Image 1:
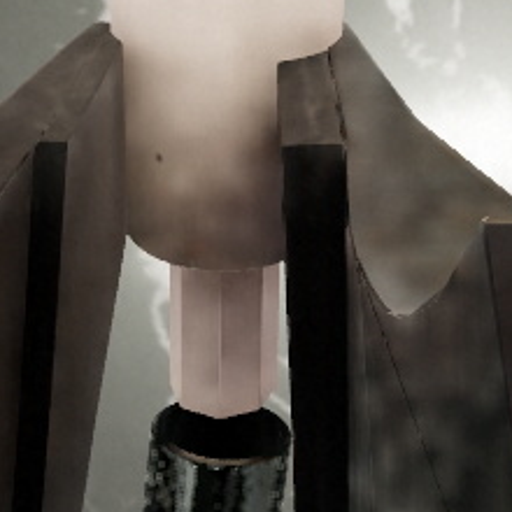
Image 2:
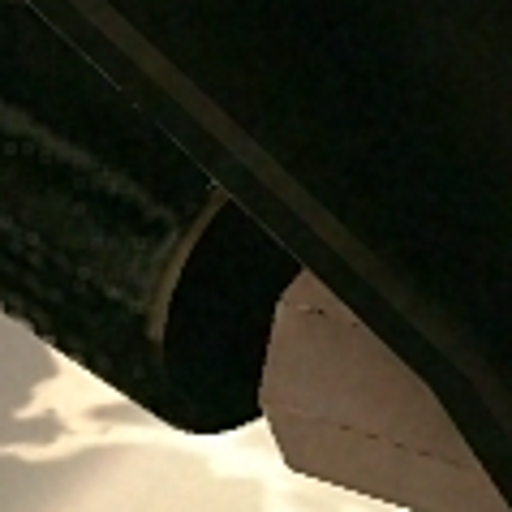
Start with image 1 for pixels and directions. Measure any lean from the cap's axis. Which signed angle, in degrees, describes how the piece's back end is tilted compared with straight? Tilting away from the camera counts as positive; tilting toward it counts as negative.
-11°

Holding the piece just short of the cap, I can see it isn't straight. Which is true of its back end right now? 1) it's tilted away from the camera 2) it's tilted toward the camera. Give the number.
2

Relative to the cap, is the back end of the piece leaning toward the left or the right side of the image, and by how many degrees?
Toward the left side, 5 degrees

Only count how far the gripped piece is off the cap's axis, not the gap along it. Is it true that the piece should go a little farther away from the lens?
No
